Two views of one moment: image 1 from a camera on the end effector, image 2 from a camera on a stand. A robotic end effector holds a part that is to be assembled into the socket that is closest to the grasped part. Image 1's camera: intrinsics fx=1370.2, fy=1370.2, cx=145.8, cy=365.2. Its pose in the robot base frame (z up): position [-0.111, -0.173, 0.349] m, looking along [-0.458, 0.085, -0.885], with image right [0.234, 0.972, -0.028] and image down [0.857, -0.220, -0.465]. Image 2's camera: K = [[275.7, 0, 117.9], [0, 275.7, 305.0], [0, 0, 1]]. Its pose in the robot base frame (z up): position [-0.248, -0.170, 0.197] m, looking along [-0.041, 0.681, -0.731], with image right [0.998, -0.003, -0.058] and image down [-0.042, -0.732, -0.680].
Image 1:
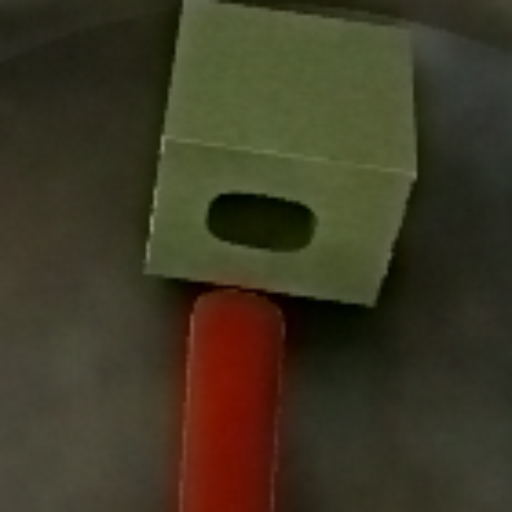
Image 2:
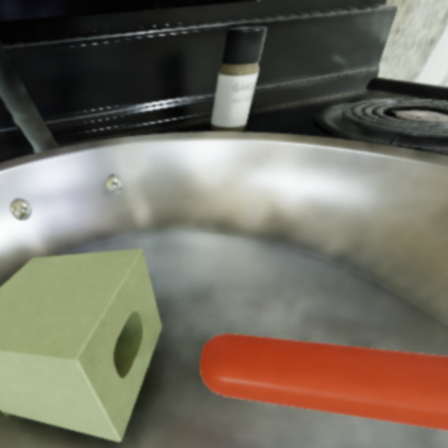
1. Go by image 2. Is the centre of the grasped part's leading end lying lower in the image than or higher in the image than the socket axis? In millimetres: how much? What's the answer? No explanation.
2.8 mm lower

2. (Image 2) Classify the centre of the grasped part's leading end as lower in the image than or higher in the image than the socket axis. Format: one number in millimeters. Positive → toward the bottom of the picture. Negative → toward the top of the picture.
2.8

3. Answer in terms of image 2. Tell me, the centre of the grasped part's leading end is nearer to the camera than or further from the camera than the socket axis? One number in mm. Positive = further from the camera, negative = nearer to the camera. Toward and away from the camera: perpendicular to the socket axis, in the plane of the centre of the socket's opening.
-1.4

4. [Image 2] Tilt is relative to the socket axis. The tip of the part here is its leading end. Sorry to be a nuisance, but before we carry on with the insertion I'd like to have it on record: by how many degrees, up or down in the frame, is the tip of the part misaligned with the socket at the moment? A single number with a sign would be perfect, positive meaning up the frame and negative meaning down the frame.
+2°

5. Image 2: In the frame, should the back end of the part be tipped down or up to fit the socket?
up

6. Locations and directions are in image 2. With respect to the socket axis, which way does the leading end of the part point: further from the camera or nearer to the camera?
nearer

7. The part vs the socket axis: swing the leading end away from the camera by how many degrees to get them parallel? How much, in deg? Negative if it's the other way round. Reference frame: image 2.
4
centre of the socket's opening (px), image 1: (261, 222)
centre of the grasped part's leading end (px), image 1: (238, 298)
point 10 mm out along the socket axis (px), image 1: (258, 258)
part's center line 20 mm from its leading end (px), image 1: (233, 385)
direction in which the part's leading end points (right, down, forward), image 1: [0.09, -0.78, 0.62]
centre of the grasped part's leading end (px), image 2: (201, 359)
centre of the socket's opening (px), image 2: (129, 343)
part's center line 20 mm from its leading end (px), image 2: (294, 372)
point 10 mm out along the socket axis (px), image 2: (163, 345)
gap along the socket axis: 20.6 mm
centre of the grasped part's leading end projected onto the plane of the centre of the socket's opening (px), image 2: (126, 352)
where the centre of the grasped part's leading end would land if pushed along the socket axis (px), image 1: (244, 223)
